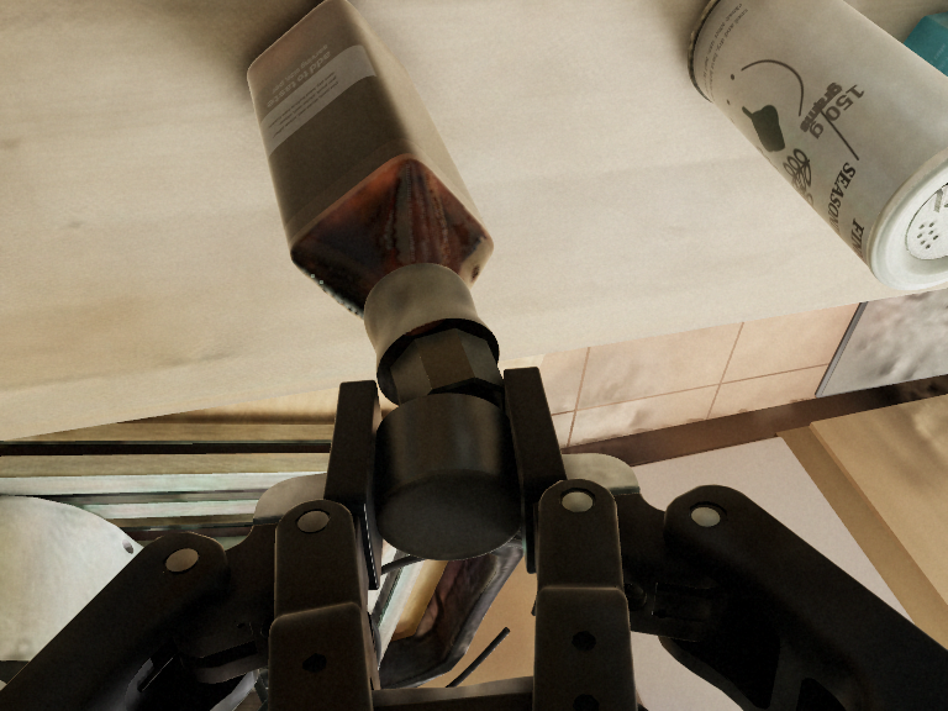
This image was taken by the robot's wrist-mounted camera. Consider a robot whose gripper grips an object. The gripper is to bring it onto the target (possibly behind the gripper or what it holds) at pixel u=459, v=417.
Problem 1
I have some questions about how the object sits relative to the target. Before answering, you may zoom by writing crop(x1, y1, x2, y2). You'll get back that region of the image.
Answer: crop(280, 350, 550, 620)
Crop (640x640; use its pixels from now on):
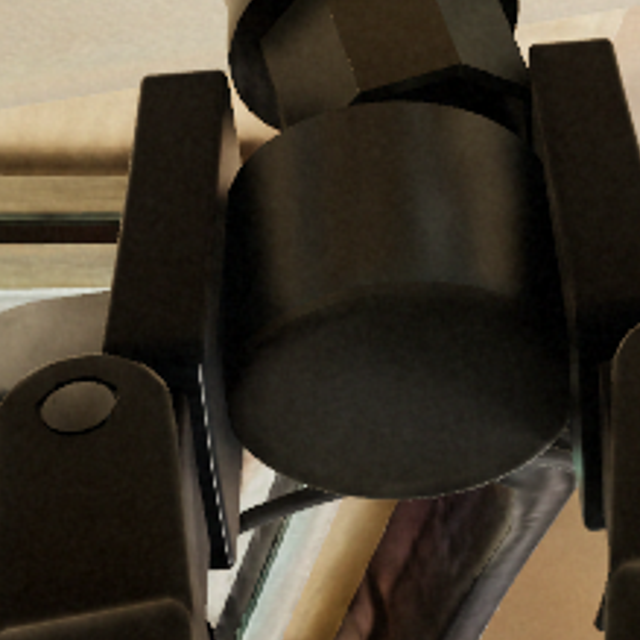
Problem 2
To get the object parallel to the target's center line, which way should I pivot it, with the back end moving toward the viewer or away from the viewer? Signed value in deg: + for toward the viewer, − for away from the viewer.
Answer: -3
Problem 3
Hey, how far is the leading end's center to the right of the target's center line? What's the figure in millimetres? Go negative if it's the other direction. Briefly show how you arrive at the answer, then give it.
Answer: Leading end at (390, 214), target at (423, 159)
Gap along the axis ≈ 6.4 mm
Pushed straight on, it lands at (370, 156)
Its miss has a component of 49.0 px to the left
Scale that way ≈ 12.07 px/mm
Offset = 49.0 / 12.07 = 4.1 mm
=> -4.1
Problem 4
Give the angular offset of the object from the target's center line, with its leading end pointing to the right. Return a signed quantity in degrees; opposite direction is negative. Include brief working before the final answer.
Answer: Leading end at (390, 214)
10 mm back along its center line: (397, 315)
If it were straight, that would be at (424, 312)
The difference has a component of 27.2 px to the left
At about 13.01 px/mm, that's 27.2 / 13.01 = 2.1 mm
Its back end leans asin(2.1 / 10) = 12° that way, so its leading end points to the right
=> 12
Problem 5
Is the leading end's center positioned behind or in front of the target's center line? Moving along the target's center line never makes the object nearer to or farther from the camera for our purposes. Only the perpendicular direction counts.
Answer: in front
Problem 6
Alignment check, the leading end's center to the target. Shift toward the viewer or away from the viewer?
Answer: away
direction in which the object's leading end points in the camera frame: [-0.07, -0.70, 0.71]
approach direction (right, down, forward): [-0.28, -0.68, 0.67]
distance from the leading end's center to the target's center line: 4.9 mm
